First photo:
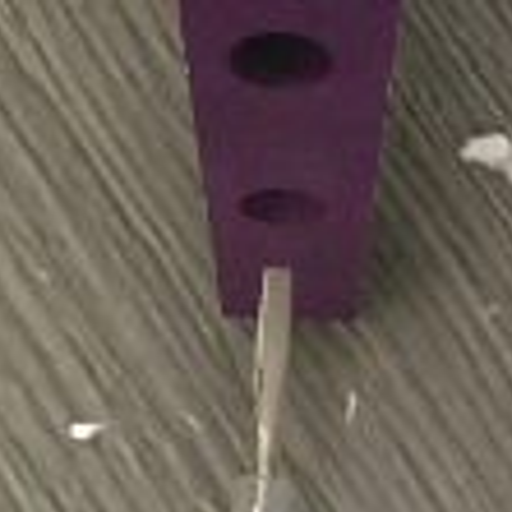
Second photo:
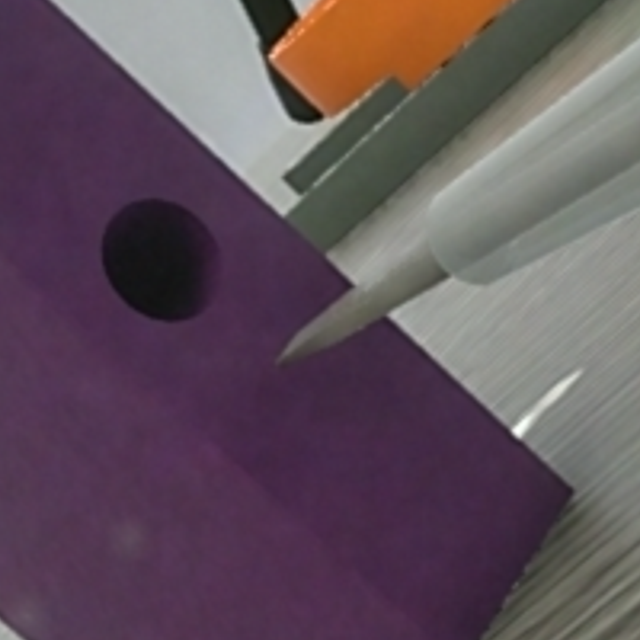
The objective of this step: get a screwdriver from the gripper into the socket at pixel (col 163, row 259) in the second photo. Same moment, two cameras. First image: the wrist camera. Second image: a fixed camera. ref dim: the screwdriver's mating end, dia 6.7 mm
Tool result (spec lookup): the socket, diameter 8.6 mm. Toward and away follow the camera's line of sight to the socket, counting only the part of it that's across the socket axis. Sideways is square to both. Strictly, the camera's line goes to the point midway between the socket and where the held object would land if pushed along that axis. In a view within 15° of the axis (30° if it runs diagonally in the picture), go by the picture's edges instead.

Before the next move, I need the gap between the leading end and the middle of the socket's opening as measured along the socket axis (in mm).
2.7 mm
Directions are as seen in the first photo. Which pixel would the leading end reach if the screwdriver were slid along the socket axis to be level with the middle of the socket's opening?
x=279, y=246
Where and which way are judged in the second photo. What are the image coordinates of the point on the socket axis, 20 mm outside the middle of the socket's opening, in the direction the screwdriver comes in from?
x=300, y=141
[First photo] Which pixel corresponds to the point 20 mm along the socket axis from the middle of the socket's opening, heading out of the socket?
x=273, y=401
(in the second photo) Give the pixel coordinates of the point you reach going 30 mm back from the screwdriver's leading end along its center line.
x=534, y=195
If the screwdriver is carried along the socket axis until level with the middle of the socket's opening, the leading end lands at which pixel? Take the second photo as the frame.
x=270, y=363
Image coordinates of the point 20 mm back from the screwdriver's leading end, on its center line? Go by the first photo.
x=266, y=452
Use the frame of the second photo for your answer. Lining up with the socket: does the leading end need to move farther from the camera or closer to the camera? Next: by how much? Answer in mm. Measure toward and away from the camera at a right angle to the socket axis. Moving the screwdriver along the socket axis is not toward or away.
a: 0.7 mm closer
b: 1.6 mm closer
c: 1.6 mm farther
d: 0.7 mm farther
b
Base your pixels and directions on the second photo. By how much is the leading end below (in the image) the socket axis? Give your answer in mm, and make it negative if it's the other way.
+9.7
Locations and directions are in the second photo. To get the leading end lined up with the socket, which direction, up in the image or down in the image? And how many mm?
up, 9.7 mm
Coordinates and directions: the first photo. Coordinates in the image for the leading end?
x=278, y=270
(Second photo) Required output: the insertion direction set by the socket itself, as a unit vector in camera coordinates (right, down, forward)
[-0.53, 0.29, 0.80]
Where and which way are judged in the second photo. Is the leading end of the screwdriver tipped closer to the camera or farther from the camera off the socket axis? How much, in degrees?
farther, 1°
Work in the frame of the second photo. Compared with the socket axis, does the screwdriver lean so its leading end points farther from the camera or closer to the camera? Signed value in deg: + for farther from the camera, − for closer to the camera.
+1
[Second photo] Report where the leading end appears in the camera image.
x=288, y=351
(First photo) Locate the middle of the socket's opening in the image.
x=282, y=207
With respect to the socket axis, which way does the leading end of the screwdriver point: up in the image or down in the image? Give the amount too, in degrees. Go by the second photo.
up, 1°
